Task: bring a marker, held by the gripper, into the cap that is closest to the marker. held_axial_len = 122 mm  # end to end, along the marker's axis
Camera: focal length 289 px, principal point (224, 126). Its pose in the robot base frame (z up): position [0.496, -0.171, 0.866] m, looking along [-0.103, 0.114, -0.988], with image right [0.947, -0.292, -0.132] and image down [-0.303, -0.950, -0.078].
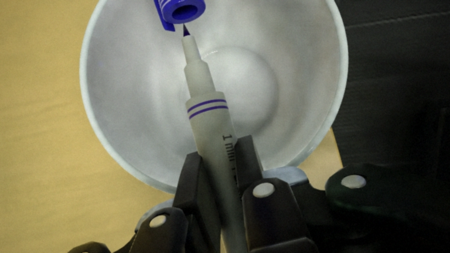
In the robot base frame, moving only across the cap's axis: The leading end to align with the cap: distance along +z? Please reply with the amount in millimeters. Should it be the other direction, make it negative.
2
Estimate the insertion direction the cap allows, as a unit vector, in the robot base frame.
[0.00, 1.00, 0.02]
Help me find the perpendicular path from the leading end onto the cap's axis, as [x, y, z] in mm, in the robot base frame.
[2.1, 0.0, 1.6]
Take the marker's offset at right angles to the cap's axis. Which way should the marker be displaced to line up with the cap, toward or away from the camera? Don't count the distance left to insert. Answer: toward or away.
toward
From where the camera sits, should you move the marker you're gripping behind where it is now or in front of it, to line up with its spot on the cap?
In front
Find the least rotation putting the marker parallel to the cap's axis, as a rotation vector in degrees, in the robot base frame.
[6, 0, 0]
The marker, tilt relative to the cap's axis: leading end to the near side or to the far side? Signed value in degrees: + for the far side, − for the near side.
6.1
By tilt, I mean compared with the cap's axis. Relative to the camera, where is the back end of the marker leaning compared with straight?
Toward the camera
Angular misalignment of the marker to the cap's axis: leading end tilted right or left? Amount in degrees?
1.1 degrees right
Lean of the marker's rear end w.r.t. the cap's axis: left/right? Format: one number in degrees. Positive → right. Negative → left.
-1.1
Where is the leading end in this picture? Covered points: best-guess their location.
(183, 22)
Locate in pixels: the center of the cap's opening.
(184, 12)
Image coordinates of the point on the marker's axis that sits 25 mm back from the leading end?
(198, 76)
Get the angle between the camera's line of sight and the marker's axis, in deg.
57.4
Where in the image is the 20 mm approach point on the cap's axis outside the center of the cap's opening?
(198, 57)
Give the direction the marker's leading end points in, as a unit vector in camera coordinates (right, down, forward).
[-0.27, -0.94, 0.20]
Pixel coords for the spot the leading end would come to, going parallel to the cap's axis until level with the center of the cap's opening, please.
(181, 16)
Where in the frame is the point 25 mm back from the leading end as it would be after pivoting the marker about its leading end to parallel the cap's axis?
(200, 78)
